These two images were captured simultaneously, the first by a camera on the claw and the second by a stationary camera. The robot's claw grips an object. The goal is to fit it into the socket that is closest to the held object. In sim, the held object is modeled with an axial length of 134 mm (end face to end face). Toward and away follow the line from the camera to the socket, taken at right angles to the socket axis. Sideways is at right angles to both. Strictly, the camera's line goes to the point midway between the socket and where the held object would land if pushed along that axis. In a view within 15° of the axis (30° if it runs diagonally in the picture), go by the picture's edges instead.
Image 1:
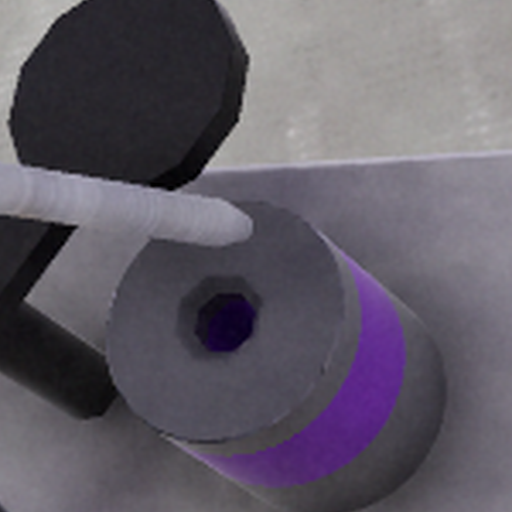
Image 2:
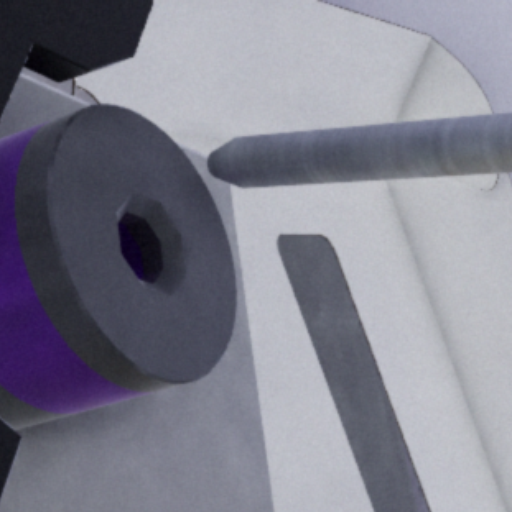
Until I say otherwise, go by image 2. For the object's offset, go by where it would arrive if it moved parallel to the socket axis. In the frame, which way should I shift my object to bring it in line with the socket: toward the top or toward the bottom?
bottom
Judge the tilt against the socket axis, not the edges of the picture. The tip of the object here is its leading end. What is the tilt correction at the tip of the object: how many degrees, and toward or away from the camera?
19° toward the camera
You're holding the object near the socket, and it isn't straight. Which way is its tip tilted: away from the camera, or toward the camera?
away
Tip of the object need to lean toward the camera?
Yes
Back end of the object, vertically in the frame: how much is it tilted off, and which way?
10°, down
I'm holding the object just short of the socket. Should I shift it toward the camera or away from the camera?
I should shift it toward the camera.
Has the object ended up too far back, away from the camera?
Yes
